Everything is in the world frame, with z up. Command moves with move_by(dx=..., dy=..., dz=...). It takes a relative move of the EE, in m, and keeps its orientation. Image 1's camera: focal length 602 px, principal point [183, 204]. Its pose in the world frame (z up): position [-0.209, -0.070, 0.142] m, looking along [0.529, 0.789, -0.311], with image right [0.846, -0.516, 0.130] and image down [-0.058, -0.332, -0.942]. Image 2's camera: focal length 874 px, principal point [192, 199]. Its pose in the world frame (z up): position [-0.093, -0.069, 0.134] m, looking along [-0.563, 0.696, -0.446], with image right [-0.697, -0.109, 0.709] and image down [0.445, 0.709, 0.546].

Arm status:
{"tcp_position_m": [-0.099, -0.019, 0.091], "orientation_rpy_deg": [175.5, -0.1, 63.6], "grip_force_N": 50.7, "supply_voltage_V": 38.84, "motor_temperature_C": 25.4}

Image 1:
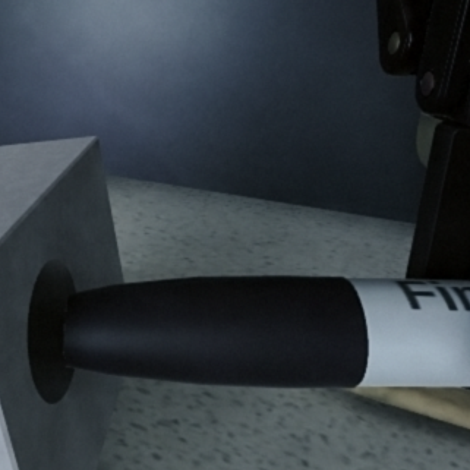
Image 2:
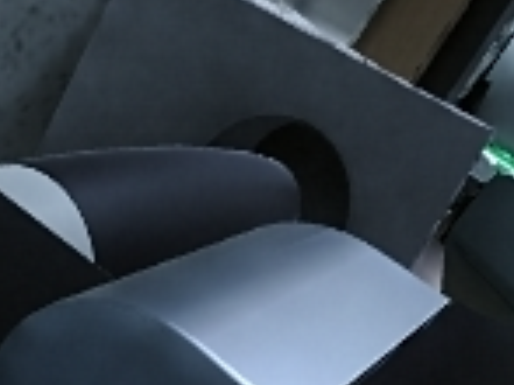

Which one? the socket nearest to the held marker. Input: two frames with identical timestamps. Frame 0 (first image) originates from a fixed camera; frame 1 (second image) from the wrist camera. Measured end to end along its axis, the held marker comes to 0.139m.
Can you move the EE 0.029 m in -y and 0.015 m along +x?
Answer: move_by(dx=0.015, dy=-0.029, dz=0.000)

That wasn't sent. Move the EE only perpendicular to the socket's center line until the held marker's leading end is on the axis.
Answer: move_by(dx=0.000, dy=0.000, dz=0.000)
